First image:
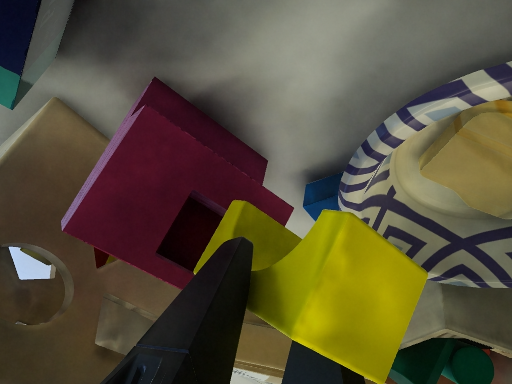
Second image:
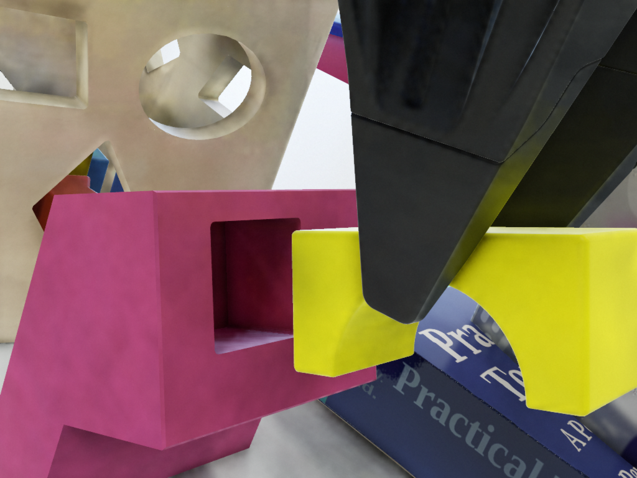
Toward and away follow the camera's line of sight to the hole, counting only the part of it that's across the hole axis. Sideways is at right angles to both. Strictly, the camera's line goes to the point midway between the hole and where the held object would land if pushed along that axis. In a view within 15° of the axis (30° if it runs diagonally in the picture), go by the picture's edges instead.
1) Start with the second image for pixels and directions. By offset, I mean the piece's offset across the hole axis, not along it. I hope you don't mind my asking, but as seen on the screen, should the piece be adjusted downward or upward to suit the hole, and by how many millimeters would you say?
Upward, 1.7 mm

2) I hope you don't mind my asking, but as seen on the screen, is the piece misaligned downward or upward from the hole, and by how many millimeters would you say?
Downward, 1.7 mm

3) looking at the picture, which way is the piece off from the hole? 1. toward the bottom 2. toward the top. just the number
1

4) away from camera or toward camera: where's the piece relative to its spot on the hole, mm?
toward camera, 4.9 mm

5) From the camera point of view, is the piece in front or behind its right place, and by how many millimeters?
In front, 4.9 mm
